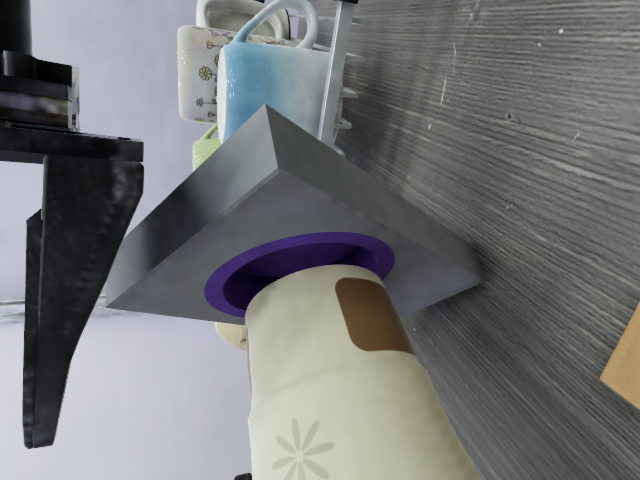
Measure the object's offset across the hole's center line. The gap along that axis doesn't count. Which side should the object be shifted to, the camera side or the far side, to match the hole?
The camera side, 6.8 mm.
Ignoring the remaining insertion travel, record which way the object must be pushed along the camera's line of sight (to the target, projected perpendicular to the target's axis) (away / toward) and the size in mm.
Toward, 6.8 mm
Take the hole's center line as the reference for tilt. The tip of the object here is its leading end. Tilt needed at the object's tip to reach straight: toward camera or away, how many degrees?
Toward, 8°
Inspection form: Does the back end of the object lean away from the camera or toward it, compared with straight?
The back end leans 8° toward the camera.
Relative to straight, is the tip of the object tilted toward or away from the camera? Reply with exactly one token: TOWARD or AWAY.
AWAY
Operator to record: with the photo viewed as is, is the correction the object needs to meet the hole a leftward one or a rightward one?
Leftward
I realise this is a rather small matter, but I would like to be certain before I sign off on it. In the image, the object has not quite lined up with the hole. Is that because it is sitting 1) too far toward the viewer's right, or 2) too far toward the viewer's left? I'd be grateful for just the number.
1
